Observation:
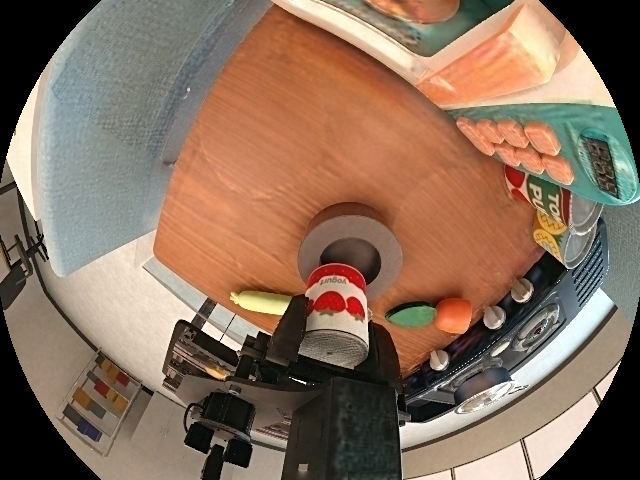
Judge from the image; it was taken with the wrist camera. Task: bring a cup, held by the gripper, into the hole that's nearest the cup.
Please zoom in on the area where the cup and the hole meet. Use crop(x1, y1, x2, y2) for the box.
crop(250, 180, 430, 360)
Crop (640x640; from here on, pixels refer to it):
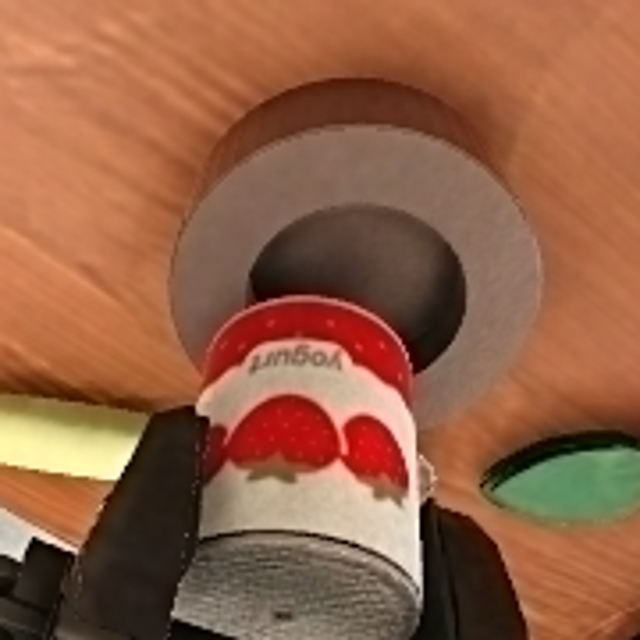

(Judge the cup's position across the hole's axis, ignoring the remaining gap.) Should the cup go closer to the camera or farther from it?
Closer
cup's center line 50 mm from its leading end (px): [290, 565]
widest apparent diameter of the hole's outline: 222 px
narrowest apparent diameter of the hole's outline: 186 px
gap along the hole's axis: 4.5 mm
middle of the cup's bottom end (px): [308, 374]

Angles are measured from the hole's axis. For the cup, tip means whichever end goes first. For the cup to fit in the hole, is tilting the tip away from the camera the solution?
Yes

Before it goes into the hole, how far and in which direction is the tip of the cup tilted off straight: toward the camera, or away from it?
4° toward the camera
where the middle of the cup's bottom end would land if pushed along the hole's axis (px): [308, 361]
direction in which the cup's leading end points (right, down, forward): [0.12, -0.52, 0.85]
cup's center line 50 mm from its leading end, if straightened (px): [301, 552]
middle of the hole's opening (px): [356, 304]
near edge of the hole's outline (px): [356, 203]
